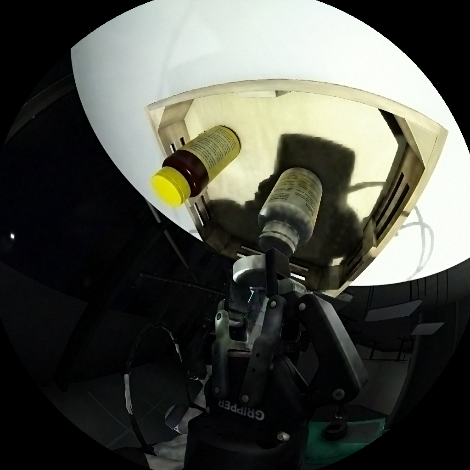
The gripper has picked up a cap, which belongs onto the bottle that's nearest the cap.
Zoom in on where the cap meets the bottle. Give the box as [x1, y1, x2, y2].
[220, 200, 330, 310]
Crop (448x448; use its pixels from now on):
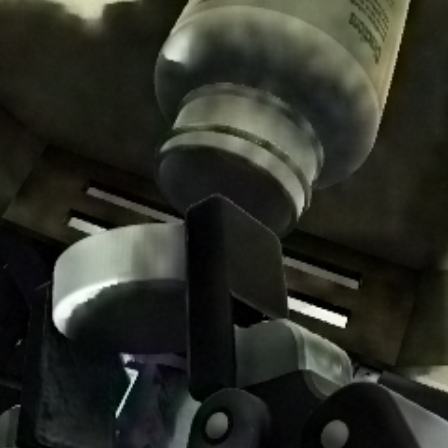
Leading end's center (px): (152, 272)
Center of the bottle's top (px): (223, 197)
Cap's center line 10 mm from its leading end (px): (153, 317)
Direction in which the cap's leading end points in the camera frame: [0.03, -0.80, 0.60]
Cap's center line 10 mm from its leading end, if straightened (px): (131, 313)

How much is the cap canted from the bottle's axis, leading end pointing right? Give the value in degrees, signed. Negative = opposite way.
-26

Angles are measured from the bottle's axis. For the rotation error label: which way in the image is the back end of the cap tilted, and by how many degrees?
Right, 26°

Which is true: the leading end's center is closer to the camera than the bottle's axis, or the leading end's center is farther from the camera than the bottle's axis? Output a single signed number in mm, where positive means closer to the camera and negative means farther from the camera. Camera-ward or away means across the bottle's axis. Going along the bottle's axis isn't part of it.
0

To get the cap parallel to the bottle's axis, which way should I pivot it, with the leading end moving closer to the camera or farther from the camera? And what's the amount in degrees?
Closer, 5°

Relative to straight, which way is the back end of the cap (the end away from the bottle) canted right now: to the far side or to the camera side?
Camera side
